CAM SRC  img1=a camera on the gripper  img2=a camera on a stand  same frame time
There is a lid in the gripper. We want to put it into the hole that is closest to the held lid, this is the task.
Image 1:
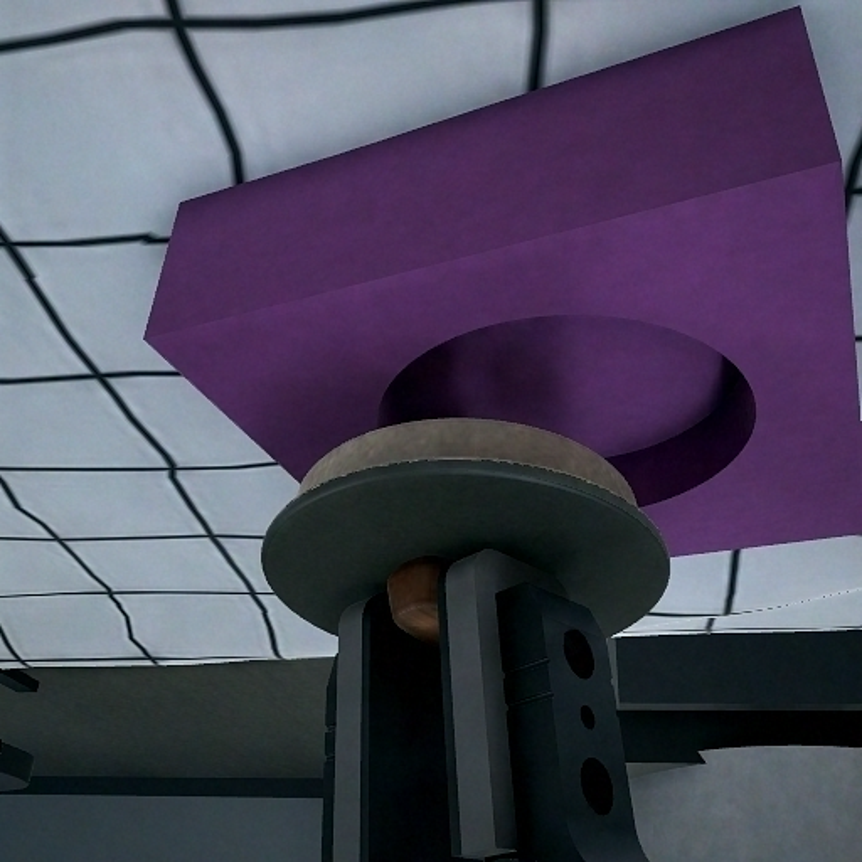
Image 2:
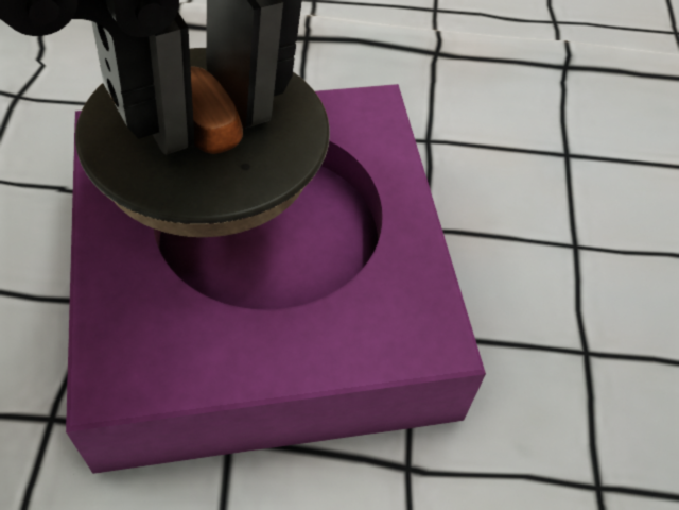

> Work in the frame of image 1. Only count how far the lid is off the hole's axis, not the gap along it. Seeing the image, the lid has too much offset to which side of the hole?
The left

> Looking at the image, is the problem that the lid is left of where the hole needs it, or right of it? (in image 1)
It's left of it.

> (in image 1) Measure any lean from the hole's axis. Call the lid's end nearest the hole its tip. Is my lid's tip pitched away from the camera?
Yes.

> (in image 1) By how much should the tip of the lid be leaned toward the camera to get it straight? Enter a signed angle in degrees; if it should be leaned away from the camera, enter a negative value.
4.1°

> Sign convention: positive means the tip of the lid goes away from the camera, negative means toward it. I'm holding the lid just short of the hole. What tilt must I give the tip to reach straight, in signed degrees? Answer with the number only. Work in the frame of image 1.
-4.1
